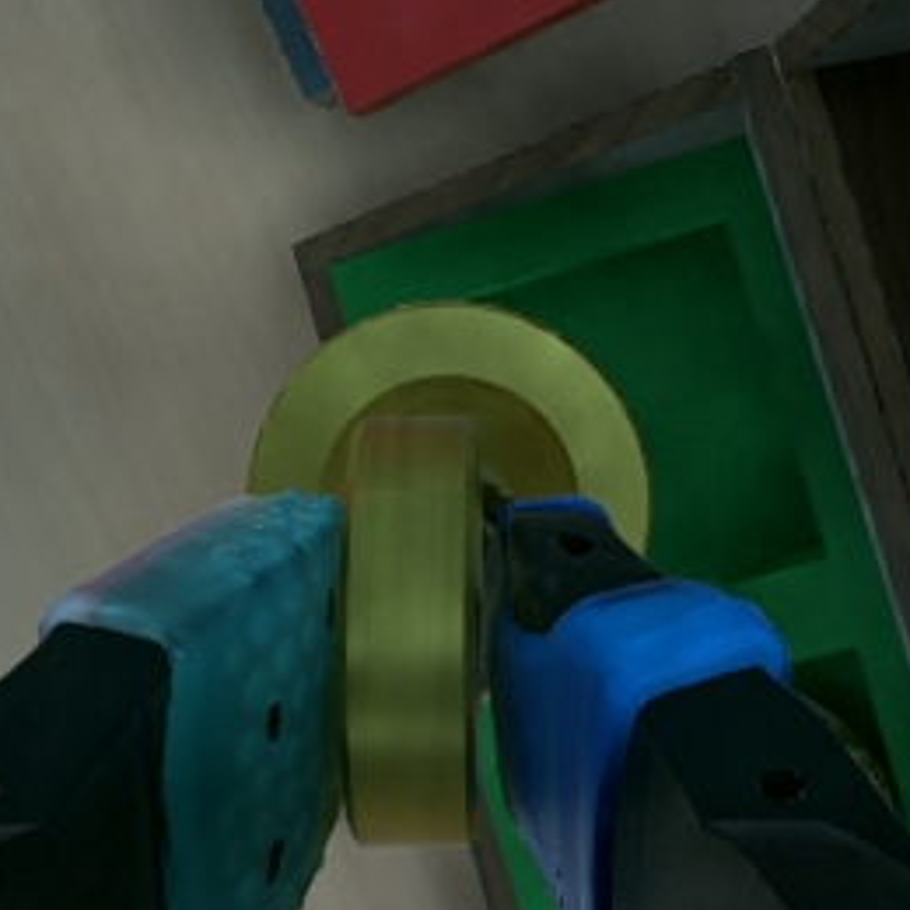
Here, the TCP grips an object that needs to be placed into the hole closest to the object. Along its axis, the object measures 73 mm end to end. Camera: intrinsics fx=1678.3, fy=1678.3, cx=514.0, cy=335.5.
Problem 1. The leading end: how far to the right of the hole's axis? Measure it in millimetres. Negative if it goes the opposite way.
-12

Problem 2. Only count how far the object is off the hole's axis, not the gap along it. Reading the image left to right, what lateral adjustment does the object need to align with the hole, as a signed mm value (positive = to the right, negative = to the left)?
+12 mm

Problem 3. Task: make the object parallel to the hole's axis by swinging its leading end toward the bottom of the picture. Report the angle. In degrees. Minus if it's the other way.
2.5

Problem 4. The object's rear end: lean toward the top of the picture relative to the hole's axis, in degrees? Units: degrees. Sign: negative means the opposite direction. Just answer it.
-2.5

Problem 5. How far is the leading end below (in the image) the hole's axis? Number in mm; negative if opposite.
4

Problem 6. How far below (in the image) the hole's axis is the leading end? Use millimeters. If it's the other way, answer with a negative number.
4

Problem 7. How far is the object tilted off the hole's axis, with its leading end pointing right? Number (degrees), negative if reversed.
-8.8

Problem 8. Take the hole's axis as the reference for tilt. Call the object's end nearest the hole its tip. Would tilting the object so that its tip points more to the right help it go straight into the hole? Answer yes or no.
yes

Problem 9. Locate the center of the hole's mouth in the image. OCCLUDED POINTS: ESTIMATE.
[604, 435]

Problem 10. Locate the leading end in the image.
[451, 496]

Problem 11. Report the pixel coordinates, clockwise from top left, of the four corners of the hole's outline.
[387, 317], [724, 212], [830, 558], [487, 653]

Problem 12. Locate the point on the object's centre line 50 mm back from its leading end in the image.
[425, 599]

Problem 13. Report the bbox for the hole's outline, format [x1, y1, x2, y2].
[387, 212, 830, 653]

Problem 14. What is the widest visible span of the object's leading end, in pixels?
393 px

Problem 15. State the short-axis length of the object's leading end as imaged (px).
387 px

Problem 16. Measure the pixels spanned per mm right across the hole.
8.2

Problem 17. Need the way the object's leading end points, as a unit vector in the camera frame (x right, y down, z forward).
[0.00, -0.05, 1.00]

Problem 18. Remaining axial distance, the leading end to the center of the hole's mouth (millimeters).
Unclear when looking along the axis: about 27 to 48 mm. A side view would help.

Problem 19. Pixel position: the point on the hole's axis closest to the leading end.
[569, 460]

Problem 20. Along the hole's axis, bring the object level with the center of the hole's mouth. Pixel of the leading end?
[506, 465]
